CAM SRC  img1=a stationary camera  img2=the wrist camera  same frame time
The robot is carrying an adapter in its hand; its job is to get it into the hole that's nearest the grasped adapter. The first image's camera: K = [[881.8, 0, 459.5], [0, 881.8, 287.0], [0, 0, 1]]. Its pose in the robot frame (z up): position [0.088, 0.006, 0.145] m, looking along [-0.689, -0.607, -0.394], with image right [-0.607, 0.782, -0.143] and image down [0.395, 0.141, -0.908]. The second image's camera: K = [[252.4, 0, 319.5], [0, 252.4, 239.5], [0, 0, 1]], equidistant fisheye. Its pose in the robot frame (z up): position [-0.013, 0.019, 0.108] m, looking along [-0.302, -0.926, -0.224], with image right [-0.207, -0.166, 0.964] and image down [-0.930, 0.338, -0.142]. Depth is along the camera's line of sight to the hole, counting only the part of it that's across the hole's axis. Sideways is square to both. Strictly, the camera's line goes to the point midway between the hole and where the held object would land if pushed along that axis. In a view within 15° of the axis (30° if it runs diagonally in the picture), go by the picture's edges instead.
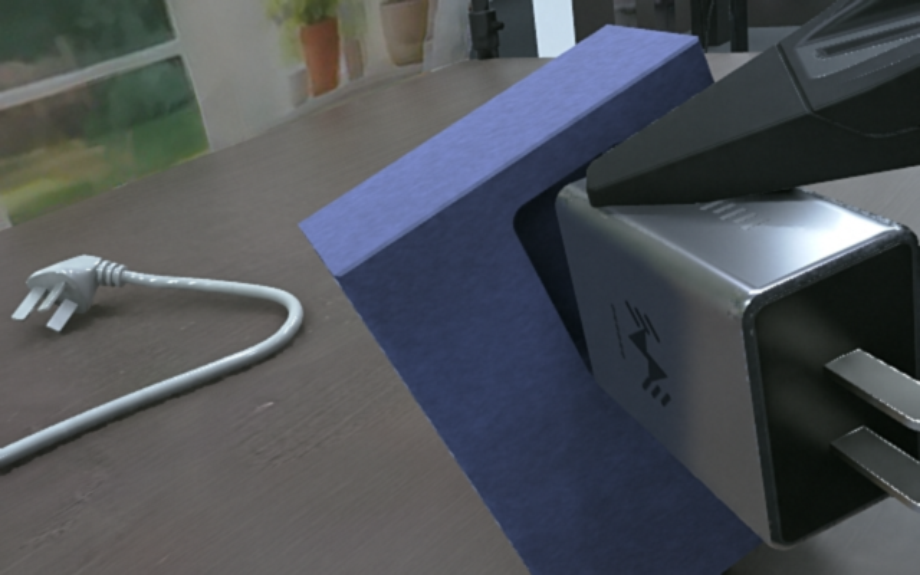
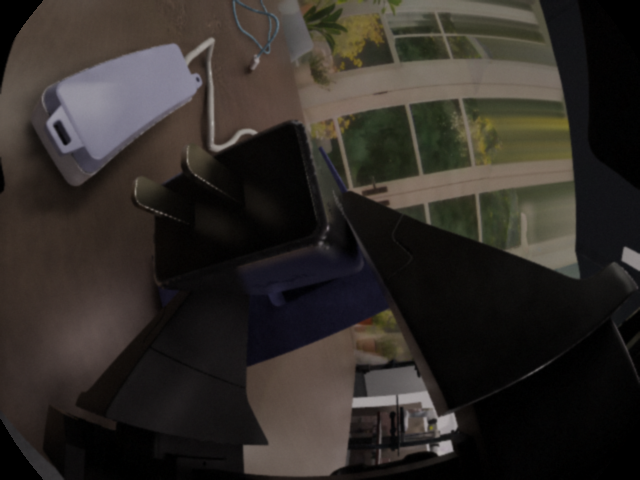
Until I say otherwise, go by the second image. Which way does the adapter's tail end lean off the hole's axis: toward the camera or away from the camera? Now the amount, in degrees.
away, 1.5°
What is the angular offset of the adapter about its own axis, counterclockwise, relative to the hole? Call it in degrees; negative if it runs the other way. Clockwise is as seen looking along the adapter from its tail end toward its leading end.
-12.2
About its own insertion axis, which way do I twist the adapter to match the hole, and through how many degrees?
Counterclockwise, through 12.2 degrees.
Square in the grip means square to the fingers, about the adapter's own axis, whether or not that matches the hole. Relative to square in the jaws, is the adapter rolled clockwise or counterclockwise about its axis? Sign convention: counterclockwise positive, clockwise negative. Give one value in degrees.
-5.0
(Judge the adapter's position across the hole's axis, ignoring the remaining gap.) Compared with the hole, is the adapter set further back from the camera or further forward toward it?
Further forward
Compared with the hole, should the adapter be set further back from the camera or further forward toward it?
Further back
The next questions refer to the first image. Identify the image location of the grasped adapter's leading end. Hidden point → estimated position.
(639, 269)
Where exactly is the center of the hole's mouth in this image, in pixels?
(611, 265)
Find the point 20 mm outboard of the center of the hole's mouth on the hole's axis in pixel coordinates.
(668, 299)
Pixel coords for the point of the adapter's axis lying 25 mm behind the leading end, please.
(721, 321)
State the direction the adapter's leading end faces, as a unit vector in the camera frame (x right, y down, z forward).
[-0.34, -0.35, 0.87]
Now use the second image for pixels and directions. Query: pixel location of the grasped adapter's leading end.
(302, 250)
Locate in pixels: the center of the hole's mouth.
(303, 258)
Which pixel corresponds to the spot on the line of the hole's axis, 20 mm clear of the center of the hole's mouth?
(286, 251)
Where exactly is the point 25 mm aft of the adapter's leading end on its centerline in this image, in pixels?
(273, 235)
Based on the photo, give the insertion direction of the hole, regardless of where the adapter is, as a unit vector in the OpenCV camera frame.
[0.25, 0.20, 0.95]
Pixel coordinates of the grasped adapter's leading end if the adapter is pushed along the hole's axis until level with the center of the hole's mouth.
(312, 254)
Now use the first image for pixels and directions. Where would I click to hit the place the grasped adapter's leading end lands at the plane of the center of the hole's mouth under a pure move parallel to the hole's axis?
(605, 249)
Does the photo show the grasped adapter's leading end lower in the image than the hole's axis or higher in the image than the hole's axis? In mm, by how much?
higher, 2.1 mm
